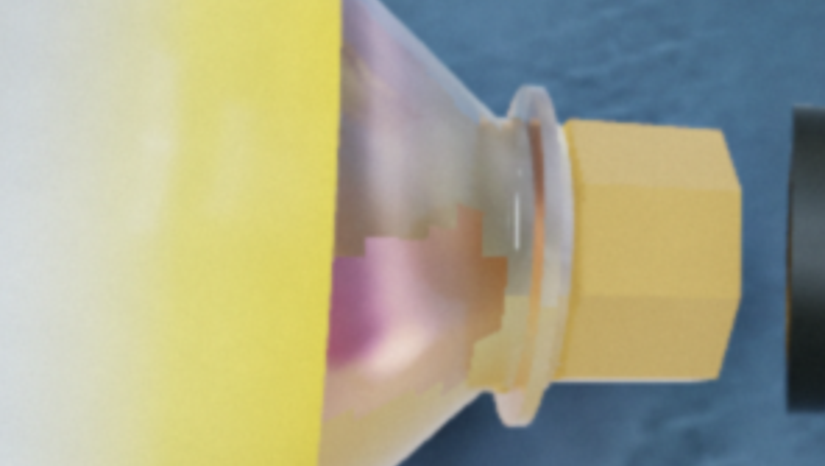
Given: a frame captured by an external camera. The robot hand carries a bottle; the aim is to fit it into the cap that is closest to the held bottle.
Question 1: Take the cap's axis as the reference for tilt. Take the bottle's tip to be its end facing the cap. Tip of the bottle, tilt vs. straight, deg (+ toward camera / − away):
-18°
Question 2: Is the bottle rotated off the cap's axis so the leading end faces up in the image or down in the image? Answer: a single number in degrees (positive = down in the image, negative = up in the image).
1
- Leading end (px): (706, 258)
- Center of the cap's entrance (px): (787, 259)
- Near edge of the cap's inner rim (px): (788, 259)
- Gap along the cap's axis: 7.5 mm
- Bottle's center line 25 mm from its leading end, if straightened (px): (422, 255)
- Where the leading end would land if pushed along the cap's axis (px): (787, 259)
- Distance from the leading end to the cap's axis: 0.2 mm
